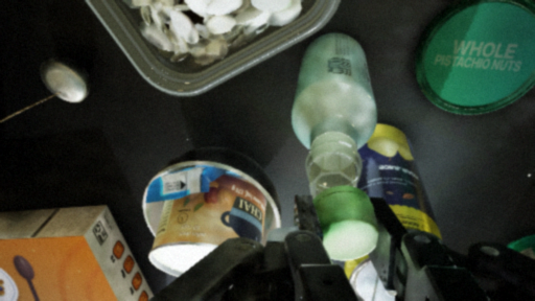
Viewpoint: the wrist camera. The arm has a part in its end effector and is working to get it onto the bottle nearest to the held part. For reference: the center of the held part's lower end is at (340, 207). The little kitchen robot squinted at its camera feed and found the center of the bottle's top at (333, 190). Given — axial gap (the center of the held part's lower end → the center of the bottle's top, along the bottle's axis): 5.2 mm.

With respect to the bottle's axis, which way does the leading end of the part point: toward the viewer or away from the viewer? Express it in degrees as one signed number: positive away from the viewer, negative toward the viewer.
-6
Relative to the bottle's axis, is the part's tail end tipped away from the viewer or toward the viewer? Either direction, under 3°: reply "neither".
Away
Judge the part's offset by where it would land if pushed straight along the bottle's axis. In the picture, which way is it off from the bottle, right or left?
right
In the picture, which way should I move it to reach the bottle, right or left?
left
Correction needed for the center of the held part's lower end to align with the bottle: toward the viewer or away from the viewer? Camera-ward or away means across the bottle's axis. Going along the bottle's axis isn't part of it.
Toward
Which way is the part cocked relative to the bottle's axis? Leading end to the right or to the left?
Left
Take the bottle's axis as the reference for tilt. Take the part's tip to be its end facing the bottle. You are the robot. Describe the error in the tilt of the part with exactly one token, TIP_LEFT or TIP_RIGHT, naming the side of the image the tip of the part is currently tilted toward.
TIP_LEFT
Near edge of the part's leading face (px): (340, 185)
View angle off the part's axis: 46°
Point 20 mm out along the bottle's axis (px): (333, 222)
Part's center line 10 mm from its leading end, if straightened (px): (340, 224)
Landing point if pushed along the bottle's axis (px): (340, 199)
